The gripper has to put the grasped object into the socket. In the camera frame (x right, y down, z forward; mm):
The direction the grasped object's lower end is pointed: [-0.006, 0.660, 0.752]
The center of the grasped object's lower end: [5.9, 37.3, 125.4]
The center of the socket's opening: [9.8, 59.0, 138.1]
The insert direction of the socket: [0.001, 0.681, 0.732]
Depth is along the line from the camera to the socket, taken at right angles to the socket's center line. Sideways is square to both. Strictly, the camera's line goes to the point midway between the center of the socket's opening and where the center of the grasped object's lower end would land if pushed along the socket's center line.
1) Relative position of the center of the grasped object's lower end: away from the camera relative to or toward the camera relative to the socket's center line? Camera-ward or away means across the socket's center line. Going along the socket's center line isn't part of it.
away
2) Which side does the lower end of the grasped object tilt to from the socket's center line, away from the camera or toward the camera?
away
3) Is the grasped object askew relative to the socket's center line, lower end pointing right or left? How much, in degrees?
left, 1°
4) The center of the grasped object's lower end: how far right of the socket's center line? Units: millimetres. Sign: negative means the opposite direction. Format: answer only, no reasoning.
-4.8
